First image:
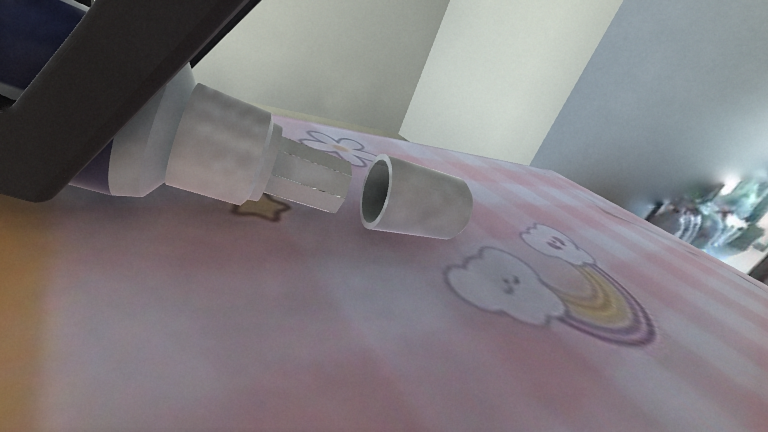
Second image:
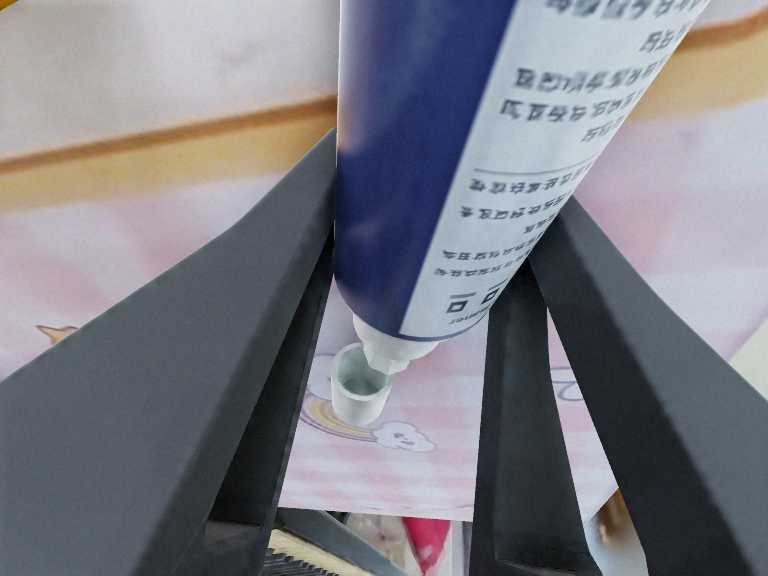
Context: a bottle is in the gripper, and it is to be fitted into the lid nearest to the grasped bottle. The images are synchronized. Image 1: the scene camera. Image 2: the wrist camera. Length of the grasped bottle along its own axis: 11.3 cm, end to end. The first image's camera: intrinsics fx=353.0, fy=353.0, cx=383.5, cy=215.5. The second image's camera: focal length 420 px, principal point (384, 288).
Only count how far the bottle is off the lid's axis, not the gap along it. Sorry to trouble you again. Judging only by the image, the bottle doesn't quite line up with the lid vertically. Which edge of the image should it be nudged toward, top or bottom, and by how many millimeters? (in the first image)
Top, 1.0 mm
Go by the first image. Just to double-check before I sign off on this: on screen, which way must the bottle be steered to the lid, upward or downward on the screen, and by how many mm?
Upward, 1.0 mm
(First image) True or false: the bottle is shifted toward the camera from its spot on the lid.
False
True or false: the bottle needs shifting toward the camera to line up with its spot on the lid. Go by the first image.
True
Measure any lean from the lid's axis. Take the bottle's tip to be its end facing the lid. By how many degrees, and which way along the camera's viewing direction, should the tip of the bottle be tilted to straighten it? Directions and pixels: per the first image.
2° toward the camera
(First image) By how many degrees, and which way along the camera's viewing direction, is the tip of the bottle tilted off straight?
2° away from the camera
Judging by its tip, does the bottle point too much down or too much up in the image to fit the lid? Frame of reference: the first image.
down
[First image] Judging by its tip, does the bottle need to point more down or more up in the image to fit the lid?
up
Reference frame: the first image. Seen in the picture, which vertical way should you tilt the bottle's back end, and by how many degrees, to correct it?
Down, 6°
